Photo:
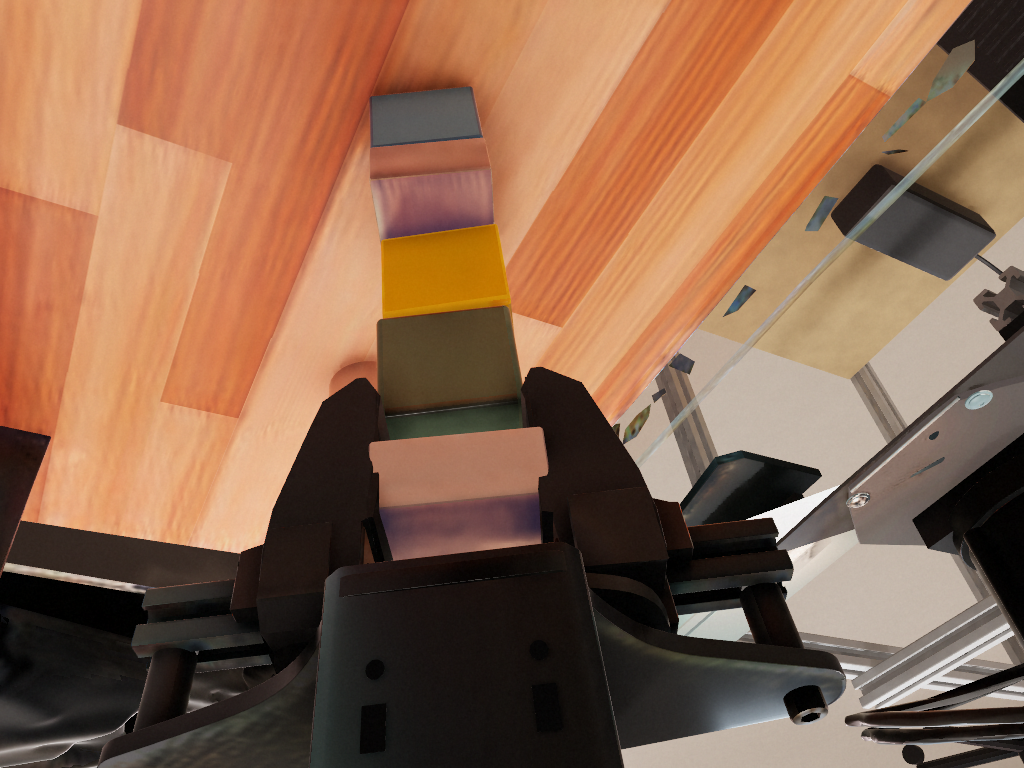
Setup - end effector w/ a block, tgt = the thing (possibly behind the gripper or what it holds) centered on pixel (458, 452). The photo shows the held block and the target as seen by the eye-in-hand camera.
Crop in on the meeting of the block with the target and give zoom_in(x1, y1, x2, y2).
zoom_in(250, 200, 640, 590)
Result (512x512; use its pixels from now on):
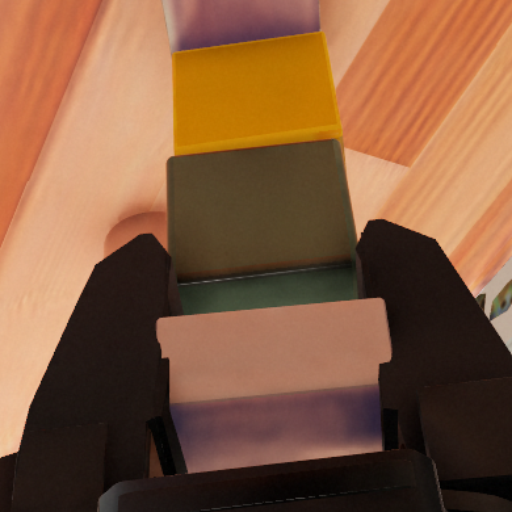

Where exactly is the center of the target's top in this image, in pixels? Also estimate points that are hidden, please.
(273, 331)

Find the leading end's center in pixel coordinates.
(277, 372)

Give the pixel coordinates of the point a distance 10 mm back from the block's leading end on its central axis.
(281, 431)

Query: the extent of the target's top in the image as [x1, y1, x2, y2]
[165, 259, 366, 396]

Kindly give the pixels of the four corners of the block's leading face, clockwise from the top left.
(154, 313), (383, 292), (382, 422), (183, 441)

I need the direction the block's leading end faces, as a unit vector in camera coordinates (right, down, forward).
[-0.10, -0.71, 0.69]

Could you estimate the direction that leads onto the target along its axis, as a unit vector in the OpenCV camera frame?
[-0.13, -0.72, 0.68]

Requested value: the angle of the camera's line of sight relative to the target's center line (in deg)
51 degrees

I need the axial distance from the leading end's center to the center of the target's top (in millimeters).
18.8 mm

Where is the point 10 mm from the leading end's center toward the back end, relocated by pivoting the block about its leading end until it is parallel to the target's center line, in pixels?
(283, 432)

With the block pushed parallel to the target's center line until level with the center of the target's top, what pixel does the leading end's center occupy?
(267, 272)

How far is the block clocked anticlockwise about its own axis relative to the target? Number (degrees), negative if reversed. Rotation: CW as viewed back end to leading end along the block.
-1

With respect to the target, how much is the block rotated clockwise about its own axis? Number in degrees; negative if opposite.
1

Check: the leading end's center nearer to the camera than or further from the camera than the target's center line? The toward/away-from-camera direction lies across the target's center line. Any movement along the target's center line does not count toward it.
Nearer

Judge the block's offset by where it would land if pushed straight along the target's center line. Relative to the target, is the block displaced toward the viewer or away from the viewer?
Toward the viewer

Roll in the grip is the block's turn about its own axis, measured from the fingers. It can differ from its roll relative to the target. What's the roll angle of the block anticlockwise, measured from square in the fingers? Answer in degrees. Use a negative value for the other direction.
-1

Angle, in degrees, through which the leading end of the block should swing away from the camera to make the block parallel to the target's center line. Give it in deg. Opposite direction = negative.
-1

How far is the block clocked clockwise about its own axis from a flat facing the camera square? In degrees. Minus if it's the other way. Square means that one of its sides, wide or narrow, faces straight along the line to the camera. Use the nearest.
-1
